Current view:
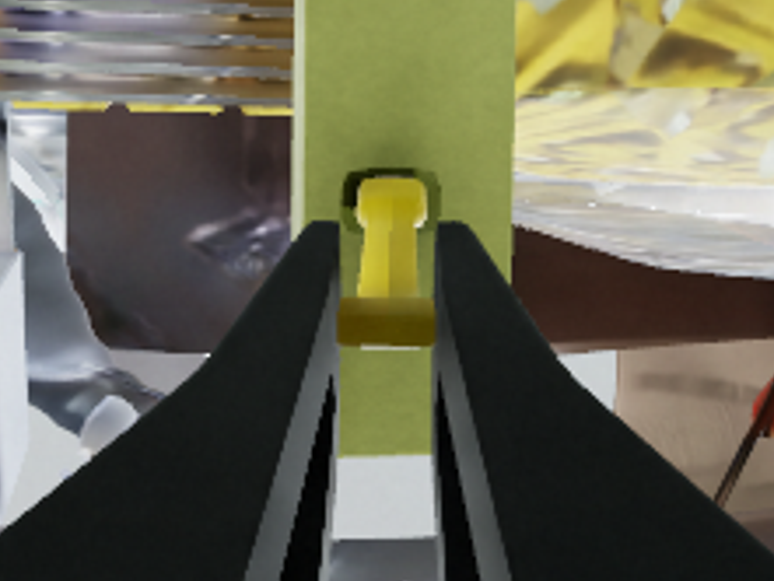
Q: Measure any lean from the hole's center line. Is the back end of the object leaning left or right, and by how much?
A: Left, 7°
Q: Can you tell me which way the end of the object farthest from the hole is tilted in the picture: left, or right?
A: Left
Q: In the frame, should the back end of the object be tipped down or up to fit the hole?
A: up
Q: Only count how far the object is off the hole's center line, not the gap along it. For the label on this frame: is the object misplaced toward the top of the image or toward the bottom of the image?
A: Top
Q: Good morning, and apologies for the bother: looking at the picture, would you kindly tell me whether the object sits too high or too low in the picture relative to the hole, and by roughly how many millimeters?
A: Too high, by 3.4 mm
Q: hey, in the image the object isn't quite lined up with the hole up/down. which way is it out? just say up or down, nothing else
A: up
